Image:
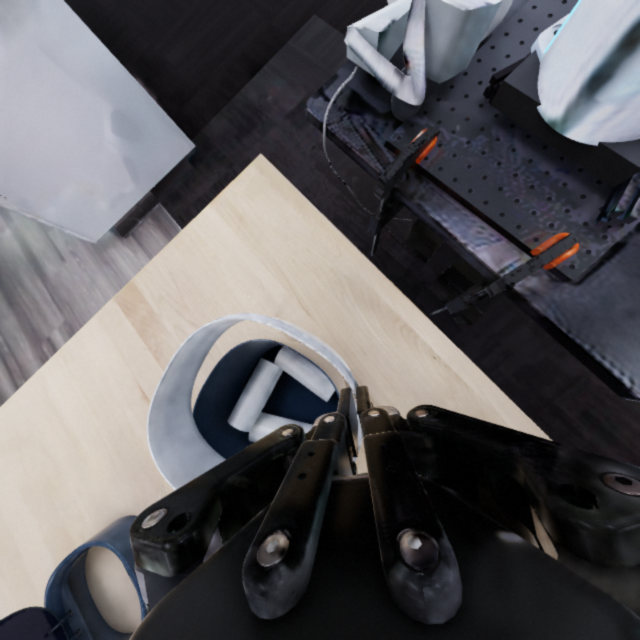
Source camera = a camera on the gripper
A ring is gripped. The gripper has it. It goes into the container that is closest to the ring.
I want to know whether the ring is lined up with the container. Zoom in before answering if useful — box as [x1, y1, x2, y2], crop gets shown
[100, 200, 480, 580]
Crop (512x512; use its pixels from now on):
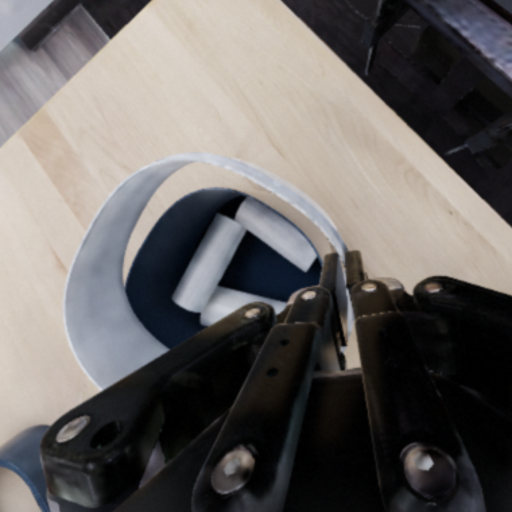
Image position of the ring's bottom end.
x=229, y=271
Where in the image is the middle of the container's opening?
x=221, y=294
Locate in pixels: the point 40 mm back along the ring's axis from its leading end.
x=201, y=308
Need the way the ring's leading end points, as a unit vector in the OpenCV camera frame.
[0.11, -0.06, 0.99]
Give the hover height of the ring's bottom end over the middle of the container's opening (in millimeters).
24.4 mm
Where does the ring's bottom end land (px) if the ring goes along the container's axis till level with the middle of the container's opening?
x=243, y=262
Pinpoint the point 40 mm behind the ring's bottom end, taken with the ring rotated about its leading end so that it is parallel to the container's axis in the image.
x=196, y=292
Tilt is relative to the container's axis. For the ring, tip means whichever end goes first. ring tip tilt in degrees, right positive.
-3
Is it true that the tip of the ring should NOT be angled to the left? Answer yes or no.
yes
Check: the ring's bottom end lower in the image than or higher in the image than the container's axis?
Higher
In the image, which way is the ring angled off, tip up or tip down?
Tip up
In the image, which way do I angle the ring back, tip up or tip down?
Tip down
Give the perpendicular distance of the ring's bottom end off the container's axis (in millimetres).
25.7 mm
